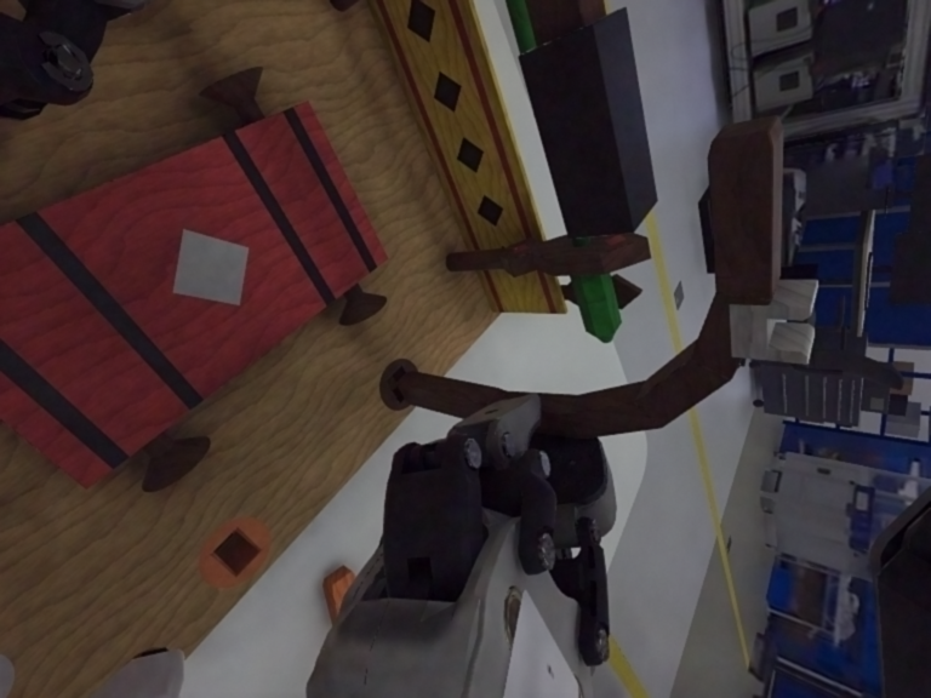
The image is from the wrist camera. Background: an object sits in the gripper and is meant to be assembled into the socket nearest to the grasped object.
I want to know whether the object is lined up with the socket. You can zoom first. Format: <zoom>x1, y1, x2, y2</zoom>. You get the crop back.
<zoom>350, 330, 480, 460</zoom>
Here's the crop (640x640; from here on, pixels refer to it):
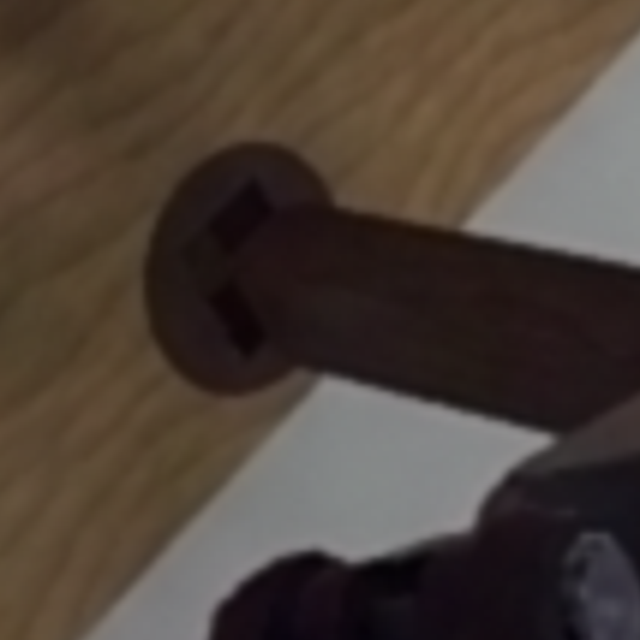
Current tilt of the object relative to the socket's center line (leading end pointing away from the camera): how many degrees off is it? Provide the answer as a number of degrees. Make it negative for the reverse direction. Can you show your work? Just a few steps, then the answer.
Leading end at (274, 278)
50 mm back along its center line: (629, 360)
If it were straight, that would be at (625, 347)
The difference has a component of 7.2 px farther from the camera
At about 6.76 px/mm, that's 7.2 / 6.76 = 1.1 mm
Its tail end leans asin(1.1 / 50) = 1° that way, so its leading end points closer to the camera
=> -1
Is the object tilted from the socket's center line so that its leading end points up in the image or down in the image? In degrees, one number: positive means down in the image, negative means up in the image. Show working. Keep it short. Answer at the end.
Leading end at (274, 278)
50 mm back along its center line: (629, 360)
If it were straight, that would be at (625, 347)
The difference has a component of 12.2 px down in the image
At about 10.65 px/mm, that's 12.2 / 10.65 = 1.1 mm
Its tail end leans asin(1.1 / 50) = 1° that way, so its leading end points up in the image
=> -1
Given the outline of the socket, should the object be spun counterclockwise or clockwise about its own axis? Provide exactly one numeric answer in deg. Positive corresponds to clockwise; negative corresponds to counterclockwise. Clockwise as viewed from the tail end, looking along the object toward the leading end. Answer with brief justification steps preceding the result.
Across its leading end, its midline runs from (246, 306) to (302, 250)
Matched to the socket, that would run from (246, 306) to (302, 250)
So it's rolled about 0°
=> 0
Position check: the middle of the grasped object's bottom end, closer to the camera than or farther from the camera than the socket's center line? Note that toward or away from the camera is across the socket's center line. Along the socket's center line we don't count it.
Farther
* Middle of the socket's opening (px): (248, 268)
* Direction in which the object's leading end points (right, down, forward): [-0.75, -0.10, 0.65]
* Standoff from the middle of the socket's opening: 2.3 mm
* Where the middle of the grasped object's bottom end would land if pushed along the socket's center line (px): (260, 275)
